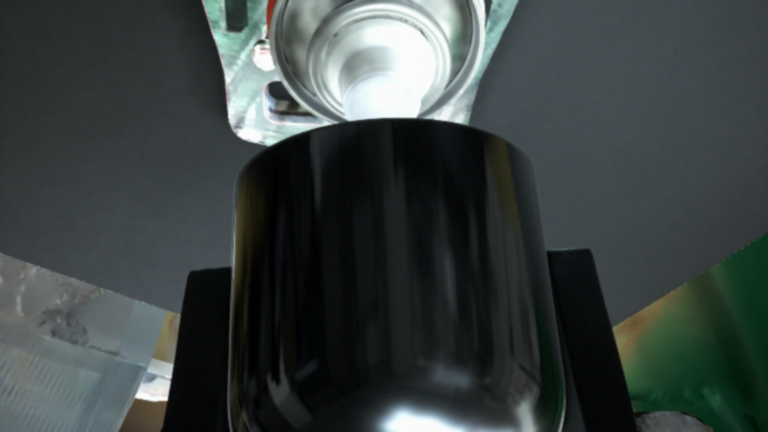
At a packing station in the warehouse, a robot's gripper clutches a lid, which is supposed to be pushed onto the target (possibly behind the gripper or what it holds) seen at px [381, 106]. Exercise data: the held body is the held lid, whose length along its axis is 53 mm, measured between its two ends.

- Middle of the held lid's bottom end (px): (385, 196)
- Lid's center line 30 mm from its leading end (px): (394, 365)
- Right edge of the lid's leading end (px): (533, 188)
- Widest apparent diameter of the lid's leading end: 302 px
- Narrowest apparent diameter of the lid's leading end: 131 px
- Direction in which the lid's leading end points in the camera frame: [-0.05, -0.92, 0.40]
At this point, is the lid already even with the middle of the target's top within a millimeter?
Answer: No
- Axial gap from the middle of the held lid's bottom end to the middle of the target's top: 27.3 mm
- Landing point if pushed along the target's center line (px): (379, 105)
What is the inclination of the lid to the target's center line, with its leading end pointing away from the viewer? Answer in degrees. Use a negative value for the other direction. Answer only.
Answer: -21
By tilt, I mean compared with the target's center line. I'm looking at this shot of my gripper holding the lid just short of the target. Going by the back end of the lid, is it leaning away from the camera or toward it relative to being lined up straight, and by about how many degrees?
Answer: Away from the camera, 21°
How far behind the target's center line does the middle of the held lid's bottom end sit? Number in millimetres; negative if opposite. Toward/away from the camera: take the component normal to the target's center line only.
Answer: -0.5
